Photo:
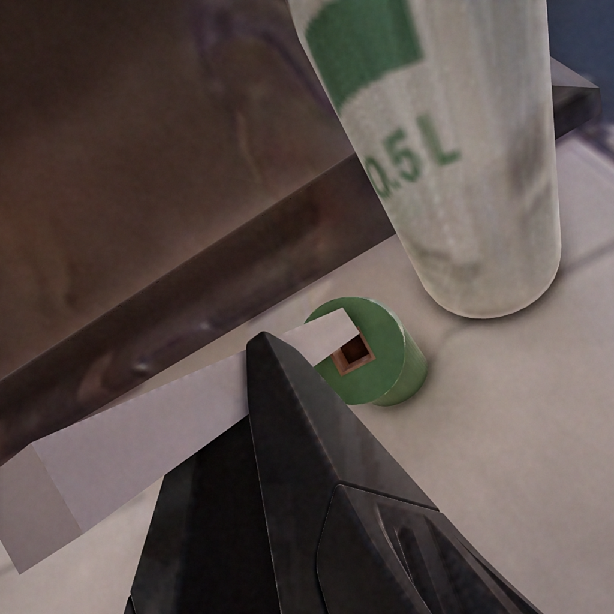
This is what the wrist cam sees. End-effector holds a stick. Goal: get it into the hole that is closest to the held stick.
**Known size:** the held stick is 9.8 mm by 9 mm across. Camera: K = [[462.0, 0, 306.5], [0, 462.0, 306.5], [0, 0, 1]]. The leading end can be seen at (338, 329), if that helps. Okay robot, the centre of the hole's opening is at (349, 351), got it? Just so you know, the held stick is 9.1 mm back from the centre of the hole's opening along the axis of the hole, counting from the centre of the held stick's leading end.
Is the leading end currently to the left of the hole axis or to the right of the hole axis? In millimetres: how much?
2.5 mm left
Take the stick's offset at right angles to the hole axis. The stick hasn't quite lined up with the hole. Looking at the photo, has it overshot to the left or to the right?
It has overshot to the left.
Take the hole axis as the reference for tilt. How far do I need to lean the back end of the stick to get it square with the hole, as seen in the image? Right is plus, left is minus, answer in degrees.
8°
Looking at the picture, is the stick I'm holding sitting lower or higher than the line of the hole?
higher
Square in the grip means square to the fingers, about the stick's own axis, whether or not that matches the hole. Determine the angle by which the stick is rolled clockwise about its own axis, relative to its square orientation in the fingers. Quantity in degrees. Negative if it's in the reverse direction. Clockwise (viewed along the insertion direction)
0
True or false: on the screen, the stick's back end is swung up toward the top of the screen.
False
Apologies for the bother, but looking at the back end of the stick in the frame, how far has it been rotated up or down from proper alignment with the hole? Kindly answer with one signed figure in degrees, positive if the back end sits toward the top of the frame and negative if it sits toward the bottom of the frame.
-5°
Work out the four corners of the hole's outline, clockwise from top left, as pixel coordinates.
(328, 345), (356, 330), (371, 357), (342, 372)
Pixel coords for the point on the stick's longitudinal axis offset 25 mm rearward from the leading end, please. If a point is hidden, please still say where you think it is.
(310, 344)
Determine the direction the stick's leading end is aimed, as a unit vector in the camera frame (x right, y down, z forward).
[0.33, -0.11, 0.94]
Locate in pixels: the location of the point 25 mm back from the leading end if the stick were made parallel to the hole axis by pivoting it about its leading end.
(324, 336)
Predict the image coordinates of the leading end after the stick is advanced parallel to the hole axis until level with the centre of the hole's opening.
(341, 327)
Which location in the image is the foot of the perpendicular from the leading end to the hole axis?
(346, 354)
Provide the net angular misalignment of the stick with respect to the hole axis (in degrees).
10
